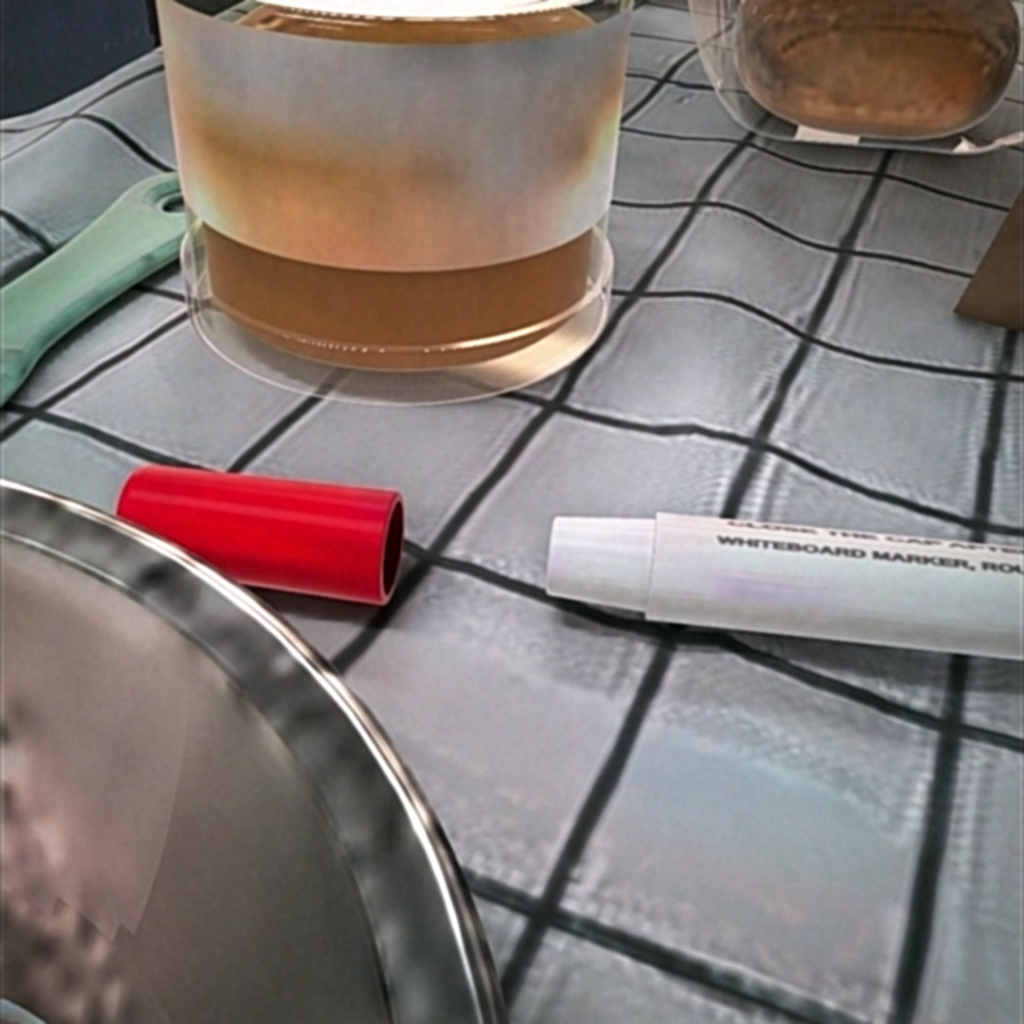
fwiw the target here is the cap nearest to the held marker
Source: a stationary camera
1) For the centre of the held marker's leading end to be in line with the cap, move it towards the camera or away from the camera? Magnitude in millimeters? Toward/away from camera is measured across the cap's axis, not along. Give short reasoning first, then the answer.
Leading end at [550, 555], cap at [393, 548]
Gap along the axis ≈ 21.9 mm
Pushed straight in, it lands at [397, 535]
Its miss has a component of 2.5 px away from the camera
Scale that way ≈ 1.22 px/mm
Offset = 2.5 / 1.22 = 2.0 mm
Answer: towards, 2.0 mm

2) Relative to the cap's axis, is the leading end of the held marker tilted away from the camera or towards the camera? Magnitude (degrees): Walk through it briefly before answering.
If it were straight, the held marker would be seen about 88° from end-on
It's seen about 86° from end-on
Its back end leans 88 - 86 = 2° towards the camera, so its leading end points away from the camera
Answer: away, 2 degrees

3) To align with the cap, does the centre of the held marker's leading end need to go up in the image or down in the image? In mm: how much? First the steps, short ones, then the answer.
Leading end at [550, 555], cap at [393, 548]
Gap along the axis ≈ 21.9 mm
Pushed straight in, it lands at [397, 535]
Its miss has a component of 12.7 px up in the image
Scale that way ≈ 7.11 px/mm
Offset = 12.7 / 7.11 = 1.8 mm
Answer: down, 1.8 mm

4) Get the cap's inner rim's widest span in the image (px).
94 px

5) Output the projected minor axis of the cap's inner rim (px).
16 px

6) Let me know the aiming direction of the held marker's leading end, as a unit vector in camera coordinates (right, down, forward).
[-0.99, -0.10, 0.11]

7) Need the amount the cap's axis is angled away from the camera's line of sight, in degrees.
80 degrees
